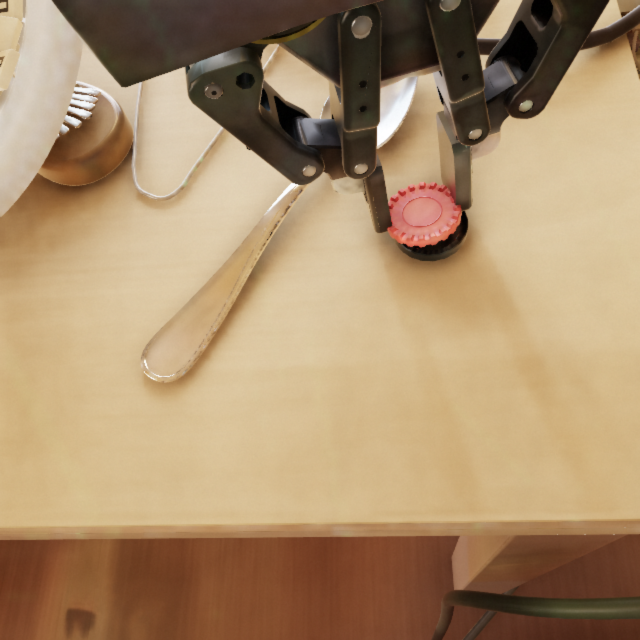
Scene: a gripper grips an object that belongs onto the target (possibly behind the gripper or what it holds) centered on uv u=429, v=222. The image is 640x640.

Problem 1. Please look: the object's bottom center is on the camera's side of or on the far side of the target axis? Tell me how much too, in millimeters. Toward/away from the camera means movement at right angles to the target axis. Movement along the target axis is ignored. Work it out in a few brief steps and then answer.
Bottom at (422, 218), target at (429, 222)
Gap along the axis ≈ 3.3 mm
Pushed straight on, it lands at (422, 222)
Its miss has a component of 0.4 px away from the camera
Scale that way ≈ 1.97 px/mm
Offset = 0.4 / 1.97 = 0.2 mm
Final answer: 0.2 mm to the far side
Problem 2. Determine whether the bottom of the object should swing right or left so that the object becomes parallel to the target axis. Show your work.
Bottom at (422, 218)
10 mm back along its center line: (420, 201)
If it were straight, that would be at (422, 203)
The difference has a component of 2.7 px left
At about 2.49 px/mm, that's 2.7 / 2.49 = 1.1 mm
Its upper end leans asin(1.1 / 10) = 6° that way, so its bottom points right
Final answer: left
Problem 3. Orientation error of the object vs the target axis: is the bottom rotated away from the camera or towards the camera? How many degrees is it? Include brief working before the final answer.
Bottom at (422, 218)
10 mm back along its center line: (420, 201)
If it were straight, that would be at (422, 203)
The difference has a component of 2.3 px away from the camera
At about 2.02 px/mm, that's 2.3 / 2.02 = 1.1 mm
Its upper end leans asin(1.1 / 10) = 6° that way, so its bottom points towards the camera
Final answer: 6° towards
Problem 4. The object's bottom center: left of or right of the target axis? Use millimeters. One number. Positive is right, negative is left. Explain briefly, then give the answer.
Bottom at (422, 218), target at (429, 222)
Gap along the axis ≈ 3.3 mm
Pushed straight on, it lands at (422, 222)
Its miss has a component of 7.0 px left
Scale that way ≈ 2.39 px/mm
Offset = 7.0 / 2.39 = 2.9 mm
Final answer: -2.9
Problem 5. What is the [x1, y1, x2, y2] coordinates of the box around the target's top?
[392, 192, 468, 254]
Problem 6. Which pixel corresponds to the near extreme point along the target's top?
(429, 255)
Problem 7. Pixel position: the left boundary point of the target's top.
(391, 223)
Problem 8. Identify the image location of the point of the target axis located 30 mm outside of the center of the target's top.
(430, 178)
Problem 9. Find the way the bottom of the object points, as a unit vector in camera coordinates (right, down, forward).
[0.24, 0.53, 0.81]
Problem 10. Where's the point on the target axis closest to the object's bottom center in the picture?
(429, 218)
